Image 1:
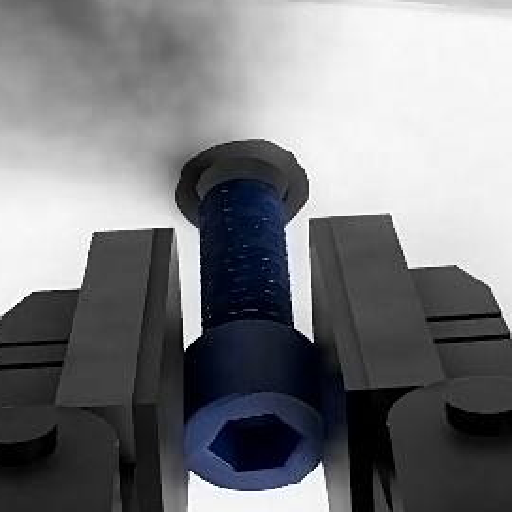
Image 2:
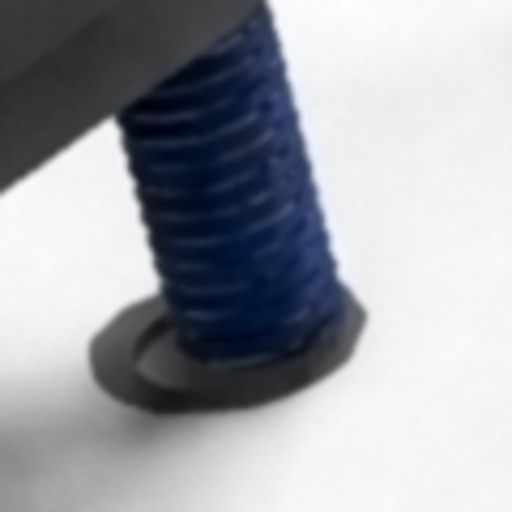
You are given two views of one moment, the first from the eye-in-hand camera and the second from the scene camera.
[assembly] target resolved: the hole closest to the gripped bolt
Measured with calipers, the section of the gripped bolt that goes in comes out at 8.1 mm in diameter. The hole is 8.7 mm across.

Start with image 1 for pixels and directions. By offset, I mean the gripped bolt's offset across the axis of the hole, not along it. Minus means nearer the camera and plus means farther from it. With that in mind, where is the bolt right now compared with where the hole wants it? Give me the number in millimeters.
+1.6 mm
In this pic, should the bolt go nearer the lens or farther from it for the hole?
Nearer
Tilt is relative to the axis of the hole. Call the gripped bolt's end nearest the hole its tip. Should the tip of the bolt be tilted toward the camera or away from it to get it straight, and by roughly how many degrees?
Toward the camera, 2°
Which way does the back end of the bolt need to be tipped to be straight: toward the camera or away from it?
The back end needs to be tipped away from the camera.
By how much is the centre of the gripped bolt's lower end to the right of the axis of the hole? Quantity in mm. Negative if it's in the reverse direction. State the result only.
-0.3
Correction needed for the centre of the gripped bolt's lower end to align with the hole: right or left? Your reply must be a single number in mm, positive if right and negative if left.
0.3
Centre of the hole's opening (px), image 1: x=242, y=190
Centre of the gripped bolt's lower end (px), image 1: x=240, y=206
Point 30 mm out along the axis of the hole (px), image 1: x=254, y=451
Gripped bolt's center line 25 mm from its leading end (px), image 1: x=252, y=411
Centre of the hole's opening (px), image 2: x=227, y=339
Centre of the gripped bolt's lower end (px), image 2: x=261, y=327
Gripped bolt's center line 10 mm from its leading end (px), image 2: x=212, y=140
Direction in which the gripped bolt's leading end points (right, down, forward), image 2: [0.26, 0.85, 0.46]
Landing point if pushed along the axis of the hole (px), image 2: x=262, y=335
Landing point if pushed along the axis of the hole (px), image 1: x=240, y=203
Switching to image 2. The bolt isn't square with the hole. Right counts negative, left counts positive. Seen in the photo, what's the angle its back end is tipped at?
2°
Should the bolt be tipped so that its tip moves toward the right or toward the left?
Its tip should move toward the left.
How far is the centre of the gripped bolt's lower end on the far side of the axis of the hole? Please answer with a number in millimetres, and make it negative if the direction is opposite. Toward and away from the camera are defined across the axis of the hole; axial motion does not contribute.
-0.3
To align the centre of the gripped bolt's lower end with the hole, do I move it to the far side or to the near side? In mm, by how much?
Far side, 0.3 mm
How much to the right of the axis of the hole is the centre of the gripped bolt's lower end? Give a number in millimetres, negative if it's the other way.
1.6
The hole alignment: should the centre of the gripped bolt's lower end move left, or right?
Left
